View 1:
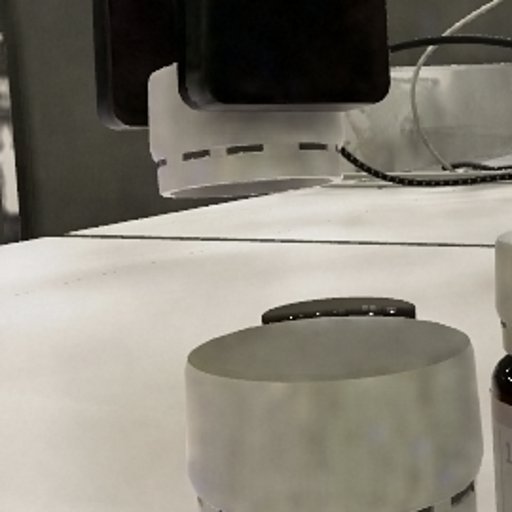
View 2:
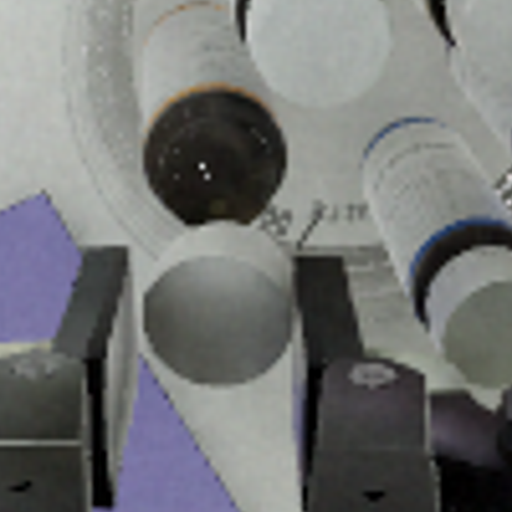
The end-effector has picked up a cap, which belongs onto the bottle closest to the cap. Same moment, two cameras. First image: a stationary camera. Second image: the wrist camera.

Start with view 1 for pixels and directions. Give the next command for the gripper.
Tilt the cap's tail end 9.4° closer to the camera, pivoting on its leading end. Move the cap 9 mm right and 5 mm farther from the camera. Then guide it straight on.
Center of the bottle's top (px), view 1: [338, 311]
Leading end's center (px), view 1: [252, 188]
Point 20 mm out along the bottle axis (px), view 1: [328, 142]
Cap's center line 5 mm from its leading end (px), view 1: [248, 144]
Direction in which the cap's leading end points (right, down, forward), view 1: [0.09, 0.99, -0.09]
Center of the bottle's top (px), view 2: [218, 182]
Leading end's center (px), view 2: [225, 284]
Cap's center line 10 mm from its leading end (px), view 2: [218, 313]
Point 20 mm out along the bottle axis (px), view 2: [226, 235]
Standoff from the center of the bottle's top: 16 mm
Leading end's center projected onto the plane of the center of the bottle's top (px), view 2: [219, 240]
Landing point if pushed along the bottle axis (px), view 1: [260, 324]
